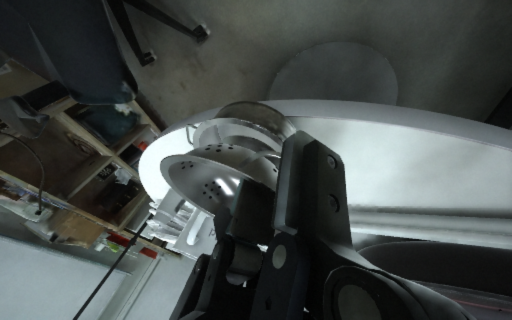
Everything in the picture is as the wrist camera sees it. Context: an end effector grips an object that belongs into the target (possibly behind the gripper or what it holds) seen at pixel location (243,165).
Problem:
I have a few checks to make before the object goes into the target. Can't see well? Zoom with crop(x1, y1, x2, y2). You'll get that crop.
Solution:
crop(170, 20, 410, 260)
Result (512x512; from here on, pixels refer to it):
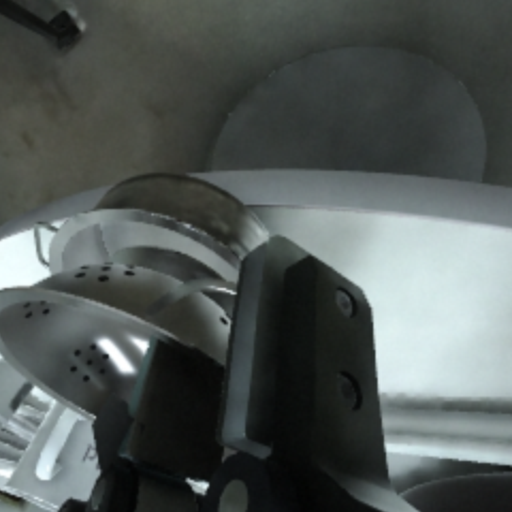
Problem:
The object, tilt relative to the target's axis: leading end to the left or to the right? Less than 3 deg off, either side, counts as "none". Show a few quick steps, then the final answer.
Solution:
Leading end at [172, 302]
30 mm back along its center line: [139, 370]
If it were straight, that would be at [142, 369]
The difference has a component of 2.0 px to the left
At about 3.04 px/mm, that's 2.0 / 3.04 = 0.7 mm
Its rear end leans asin(0.7 / 30) = 1° that way, so its leading end points to the right
Final answer: none
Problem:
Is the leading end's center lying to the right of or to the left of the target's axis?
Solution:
Right
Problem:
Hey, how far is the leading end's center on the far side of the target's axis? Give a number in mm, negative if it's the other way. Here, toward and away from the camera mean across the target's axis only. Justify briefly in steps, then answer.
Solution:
Leading end at [172, 302], target at [156, 309]
Gap along the axis ≈ 4.8 mm
Pushed straight in, it lands at [177, 292]
Its miss has a component of 23.9 px nearer to the camera
Scale that way ≈ 1.44 px/mm
Offset = 23.9 / 1.44 = 16.6 mm
Final answer: -16.6
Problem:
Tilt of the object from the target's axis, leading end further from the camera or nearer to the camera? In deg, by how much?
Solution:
Nearer, 3 deg
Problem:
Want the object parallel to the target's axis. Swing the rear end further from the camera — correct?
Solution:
No
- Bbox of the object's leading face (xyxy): [105, 245, 245, 345]
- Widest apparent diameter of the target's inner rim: 220 px
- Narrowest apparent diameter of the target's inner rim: 125 px
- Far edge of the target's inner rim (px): [137, 354]
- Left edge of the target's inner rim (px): [58, 263]
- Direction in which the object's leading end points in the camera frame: [0.35, -0.75, 0.56]
